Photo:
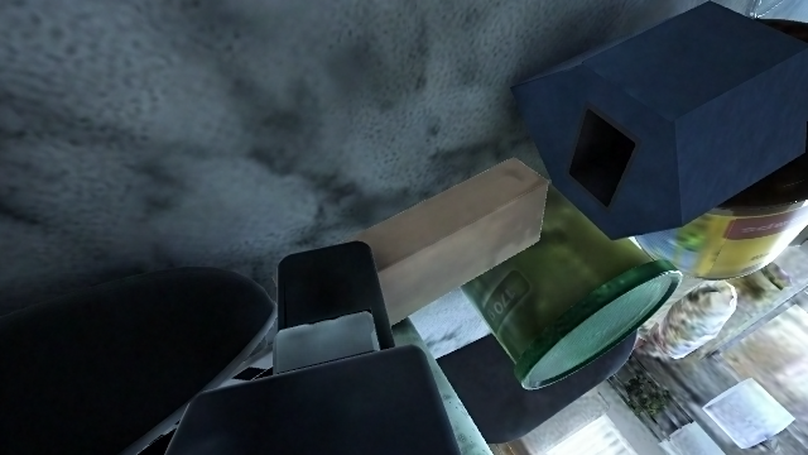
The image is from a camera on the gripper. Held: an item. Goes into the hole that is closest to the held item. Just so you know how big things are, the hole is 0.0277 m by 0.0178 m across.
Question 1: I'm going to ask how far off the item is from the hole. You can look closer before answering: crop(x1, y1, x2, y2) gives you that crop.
crop(330, 0, 700, 370)
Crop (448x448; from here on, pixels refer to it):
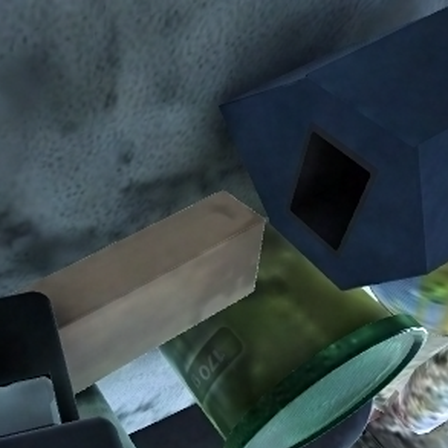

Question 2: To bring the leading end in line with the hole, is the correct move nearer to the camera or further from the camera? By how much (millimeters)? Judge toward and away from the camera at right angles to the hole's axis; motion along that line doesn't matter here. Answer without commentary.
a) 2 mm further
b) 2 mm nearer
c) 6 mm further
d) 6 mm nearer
d

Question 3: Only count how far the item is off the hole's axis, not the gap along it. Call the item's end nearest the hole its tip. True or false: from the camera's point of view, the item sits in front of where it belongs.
False

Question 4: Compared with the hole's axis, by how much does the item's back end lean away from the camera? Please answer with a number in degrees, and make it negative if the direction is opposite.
-5

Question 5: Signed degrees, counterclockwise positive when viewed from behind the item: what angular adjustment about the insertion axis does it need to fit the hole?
-8

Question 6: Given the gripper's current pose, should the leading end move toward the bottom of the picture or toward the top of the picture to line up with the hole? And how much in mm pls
0 mm

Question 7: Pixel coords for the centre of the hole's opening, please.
(325, 194)

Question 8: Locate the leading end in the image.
(239, 241)

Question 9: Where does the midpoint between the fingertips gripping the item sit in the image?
(9, 360)

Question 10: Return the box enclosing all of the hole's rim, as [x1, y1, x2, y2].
[289, 130, 371, 251]

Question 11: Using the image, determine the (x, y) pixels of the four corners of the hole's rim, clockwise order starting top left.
(312, 130), (371, 173), (336, 251), (289, 209)

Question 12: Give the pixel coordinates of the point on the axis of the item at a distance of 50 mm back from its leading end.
(65, 334)

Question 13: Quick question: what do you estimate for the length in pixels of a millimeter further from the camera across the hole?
2.7

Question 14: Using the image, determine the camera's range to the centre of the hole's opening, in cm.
14.0 cm

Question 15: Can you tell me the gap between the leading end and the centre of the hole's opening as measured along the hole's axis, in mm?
23 mm

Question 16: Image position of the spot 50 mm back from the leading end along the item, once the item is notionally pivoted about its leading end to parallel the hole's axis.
(63, 336)
